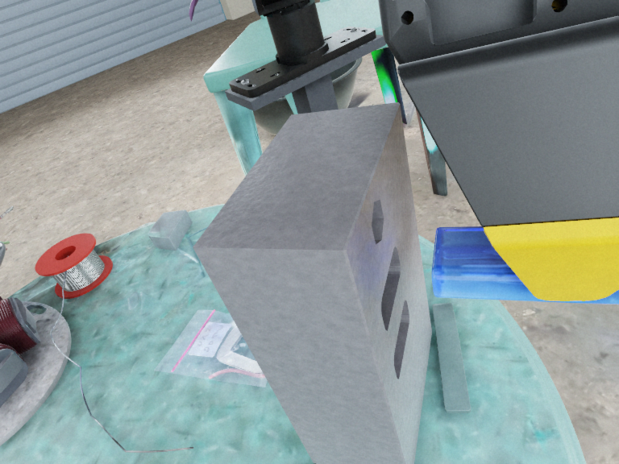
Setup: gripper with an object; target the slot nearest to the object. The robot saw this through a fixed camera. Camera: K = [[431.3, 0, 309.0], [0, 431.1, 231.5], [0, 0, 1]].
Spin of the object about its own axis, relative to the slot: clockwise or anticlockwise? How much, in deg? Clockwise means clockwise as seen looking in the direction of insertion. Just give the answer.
5 degrees clockwise

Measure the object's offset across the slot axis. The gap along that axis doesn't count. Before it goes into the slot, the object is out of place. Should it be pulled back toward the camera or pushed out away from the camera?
Pulled back

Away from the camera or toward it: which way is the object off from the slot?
away

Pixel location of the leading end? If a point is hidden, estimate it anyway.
[434, 260]

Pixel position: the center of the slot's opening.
[391, 285]

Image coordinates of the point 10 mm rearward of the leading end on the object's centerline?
[469, 260]

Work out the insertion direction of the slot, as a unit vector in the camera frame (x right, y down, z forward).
[-0.92, 0.00, 0.40]

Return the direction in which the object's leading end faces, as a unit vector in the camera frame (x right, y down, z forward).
[-0.92, 0.03, 0.40]

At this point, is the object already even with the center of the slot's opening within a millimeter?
no

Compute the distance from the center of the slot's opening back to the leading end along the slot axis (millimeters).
13

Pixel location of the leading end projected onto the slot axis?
[432, 288]

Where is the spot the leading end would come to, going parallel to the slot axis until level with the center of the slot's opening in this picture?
[394, 259]
